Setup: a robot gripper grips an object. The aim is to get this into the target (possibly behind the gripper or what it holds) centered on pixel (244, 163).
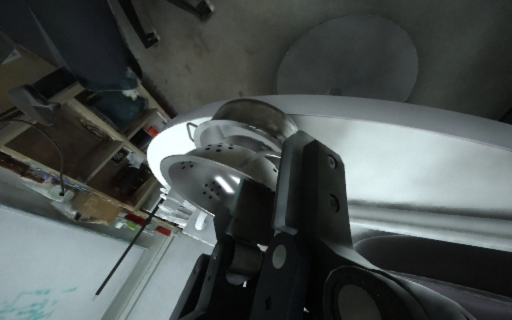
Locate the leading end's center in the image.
(251, 161)
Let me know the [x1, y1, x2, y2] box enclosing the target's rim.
[198, 125, 293, 189]
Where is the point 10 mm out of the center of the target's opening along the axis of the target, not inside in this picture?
(240, 172)
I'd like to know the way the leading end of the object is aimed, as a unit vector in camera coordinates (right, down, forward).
[0.35, -0.75, 0.56]
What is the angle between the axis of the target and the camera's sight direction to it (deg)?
62°
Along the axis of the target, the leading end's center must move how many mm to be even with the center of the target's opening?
4.8 mm
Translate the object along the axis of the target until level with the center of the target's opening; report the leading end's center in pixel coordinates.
(253, 156)
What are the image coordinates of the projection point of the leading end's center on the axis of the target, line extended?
(242, 167)
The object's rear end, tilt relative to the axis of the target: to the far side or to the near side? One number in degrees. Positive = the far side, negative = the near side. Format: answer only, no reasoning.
-3
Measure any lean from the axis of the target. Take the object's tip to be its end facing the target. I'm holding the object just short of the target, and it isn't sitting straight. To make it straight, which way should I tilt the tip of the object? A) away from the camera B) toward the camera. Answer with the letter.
B
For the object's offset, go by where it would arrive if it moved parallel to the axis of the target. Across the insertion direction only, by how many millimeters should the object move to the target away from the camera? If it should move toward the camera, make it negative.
+16.6 mm
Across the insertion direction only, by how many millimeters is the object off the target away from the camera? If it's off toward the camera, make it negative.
-16.6 mm
